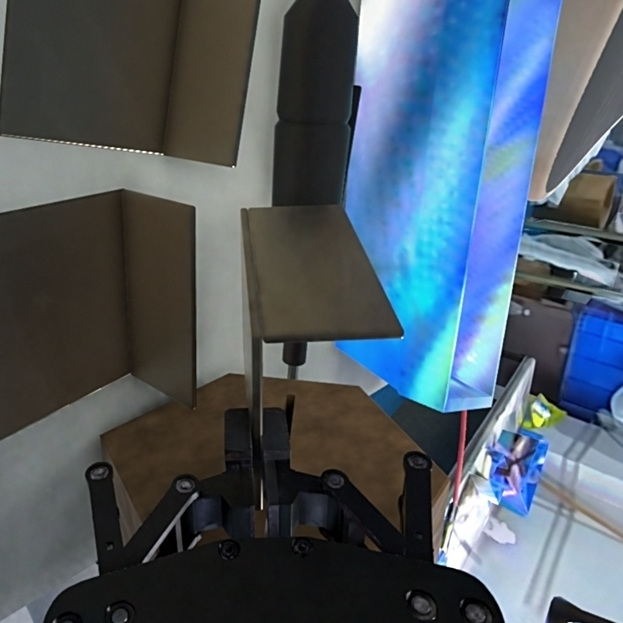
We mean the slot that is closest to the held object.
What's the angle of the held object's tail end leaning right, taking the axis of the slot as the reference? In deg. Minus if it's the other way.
-0.5

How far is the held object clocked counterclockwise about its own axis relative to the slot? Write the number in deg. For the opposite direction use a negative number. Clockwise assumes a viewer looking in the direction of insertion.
11.8

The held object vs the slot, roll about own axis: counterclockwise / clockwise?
Counterclockwise

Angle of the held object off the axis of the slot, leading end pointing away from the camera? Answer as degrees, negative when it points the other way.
8.5

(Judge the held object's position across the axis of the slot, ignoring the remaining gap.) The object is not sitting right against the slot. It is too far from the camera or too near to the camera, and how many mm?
Too far from the camera, by 1.8 mm.

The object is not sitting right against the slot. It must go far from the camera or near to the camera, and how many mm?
Near to the camera, by 1.8 mm.

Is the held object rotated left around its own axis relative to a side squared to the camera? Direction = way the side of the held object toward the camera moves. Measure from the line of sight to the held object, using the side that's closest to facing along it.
No

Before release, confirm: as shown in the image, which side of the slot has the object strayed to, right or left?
Left

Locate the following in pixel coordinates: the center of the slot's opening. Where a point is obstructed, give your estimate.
(281, 456)

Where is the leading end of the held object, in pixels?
(251, 416)

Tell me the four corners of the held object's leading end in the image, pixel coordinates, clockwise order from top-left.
(243, 350), (249, 350), (262, 509), (253, 509)

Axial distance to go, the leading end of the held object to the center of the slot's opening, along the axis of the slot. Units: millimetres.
16.6 mm

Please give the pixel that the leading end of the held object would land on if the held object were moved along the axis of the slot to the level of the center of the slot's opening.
(251, 452)
